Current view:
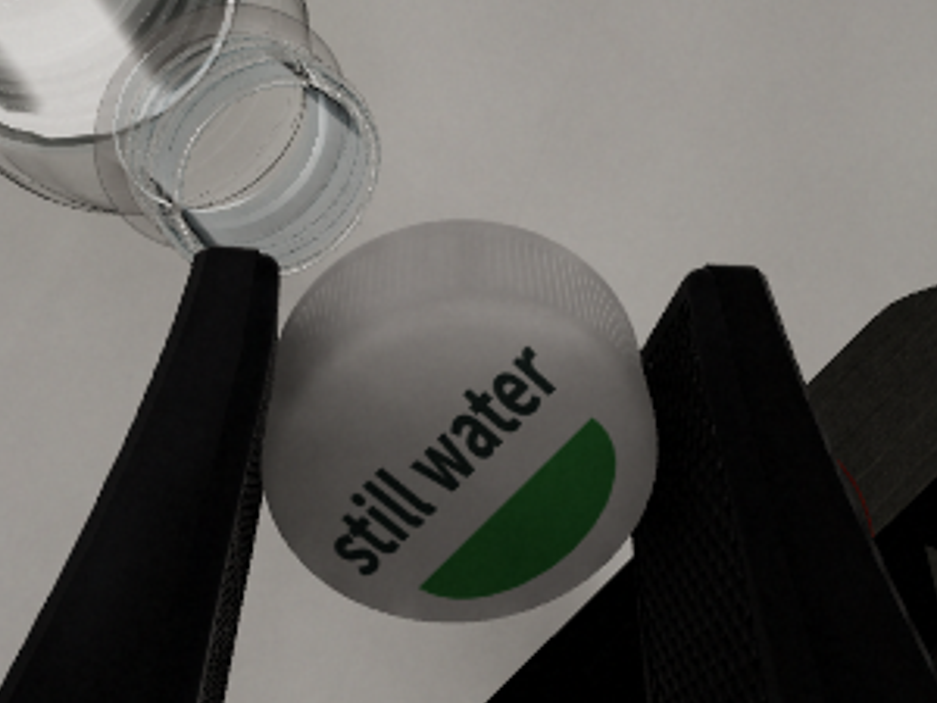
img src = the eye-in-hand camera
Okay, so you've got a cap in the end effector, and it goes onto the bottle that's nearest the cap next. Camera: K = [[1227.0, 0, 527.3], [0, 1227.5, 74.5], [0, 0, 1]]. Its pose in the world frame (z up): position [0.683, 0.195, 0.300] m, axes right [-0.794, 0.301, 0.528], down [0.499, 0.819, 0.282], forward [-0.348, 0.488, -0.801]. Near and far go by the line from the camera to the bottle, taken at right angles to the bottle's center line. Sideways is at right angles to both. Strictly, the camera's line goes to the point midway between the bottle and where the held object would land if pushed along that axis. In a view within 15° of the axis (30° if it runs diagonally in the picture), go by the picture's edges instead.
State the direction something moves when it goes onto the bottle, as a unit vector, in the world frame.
[0.00, 0.00, -1.00]
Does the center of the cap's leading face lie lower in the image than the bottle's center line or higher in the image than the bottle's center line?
lower
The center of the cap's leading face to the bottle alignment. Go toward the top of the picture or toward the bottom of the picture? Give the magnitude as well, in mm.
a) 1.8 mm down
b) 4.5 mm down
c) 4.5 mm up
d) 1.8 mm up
d
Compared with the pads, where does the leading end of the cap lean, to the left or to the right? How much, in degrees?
0 degrees
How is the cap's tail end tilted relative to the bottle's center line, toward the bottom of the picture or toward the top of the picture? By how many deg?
23 degrees down
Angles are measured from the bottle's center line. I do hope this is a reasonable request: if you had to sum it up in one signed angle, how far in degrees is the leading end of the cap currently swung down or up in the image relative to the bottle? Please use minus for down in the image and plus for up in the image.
+23°
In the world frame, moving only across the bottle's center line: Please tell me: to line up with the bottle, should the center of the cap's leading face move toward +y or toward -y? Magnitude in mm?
2.3 mm -y
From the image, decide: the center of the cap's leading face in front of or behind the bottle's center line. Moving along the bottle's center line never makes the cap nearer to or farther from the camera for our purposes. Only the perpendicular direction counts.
behind
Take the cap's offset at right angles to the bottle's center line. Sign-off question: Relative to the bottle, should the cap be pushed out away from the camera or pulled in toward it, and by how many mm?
In toward the camera, 1.9 mm
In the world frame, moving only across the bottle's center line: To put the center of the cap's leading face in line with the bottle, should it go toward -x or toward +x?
-x
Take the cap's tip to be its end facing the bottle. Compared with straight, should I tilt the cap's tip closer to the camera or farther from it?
Closer to the camera.
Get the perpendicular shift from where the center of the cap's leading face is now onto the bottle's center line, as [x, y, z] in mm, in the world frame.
[-1.3, -2.3, 0.0]
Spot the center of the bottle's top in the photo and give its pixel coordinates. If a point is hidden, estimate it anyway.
(280, 180)
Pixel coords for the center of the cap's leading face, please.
(458, 381)
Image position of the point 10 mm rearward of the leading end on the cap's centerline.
(461, 456)
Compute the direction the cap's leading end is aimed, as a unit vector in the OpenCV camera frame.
[-0.08, -0.35, 0.93]
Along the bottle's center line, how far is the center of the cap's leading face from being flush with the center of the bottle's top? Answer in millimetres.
42.0 mm
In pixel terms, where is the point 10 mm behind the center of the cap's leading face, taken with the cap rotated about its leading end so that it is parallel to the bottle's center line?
(519, 442)
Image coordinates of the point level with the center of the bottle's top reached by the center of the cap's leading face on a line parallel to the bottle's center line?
(279, 202)
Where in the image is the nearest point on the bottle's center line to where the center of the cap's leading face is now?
(461, 354)
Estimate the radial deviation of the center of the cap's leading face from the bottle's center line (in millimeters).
2.6
